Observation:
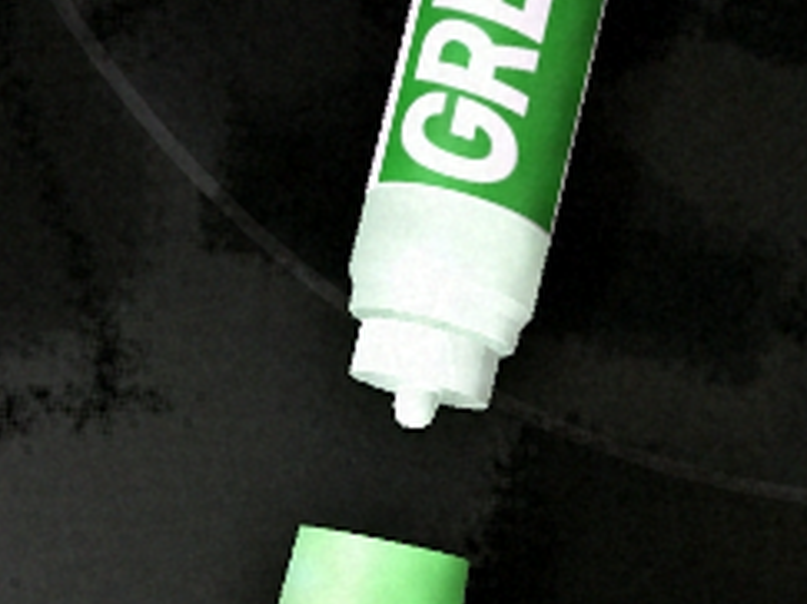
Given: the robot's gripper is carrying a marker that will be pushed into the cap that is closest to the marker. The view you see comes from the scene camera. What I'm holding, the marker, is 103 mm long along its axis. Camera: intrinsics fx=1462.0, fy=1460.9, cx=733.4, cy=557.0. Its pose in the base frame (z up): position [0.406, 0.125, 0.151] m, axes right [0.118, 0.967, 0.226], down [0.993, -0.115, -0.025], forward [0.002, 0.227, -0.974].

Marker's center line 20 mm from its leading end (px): [457, 228]
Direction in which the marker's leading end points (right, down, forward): [-0.21, 0.97, -0.07]
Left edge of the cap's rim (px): [307, 527]
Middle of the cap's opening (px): [386, 543]
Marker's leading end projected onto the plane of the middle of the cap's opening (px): [385, 544]
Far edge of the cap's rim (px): [385, 546]
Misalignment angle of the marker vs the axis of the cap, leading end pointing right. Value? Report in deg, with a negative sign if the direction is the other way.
-1.1
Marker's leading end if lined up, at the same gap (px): [411, 425]
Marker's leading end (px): [410, 427]
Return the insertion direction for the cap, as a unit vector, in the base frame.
[0.95, -0.31, 0.00]
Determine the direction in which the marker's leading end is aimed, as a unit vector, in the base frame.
[0.94, -0.33, -0.01]
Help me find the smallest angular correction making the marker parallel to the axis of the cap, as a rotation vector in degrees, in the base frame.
[0, 0, 1]
